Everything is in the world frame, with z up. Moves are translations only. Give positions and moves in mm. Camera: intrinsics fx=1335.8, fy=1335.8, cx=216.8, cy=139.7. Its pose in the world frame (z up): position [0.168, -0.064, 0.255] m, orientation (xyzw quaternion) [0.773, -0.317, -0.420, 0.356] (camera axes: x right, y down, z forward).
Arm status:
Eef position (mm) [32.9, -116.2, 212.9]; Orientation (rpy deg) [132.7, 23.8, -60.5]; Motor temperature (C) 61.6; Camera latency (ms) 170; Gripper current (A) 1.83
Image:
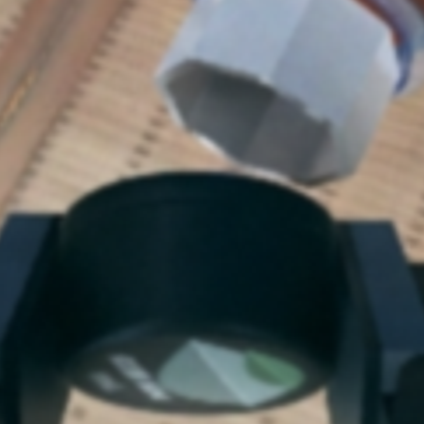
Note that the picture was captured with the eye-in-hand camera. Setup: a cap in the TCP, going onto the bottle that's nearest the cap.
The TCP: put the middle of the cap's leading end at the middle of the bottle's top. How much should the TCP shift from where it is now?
[2.1, 0.5, -13.3]
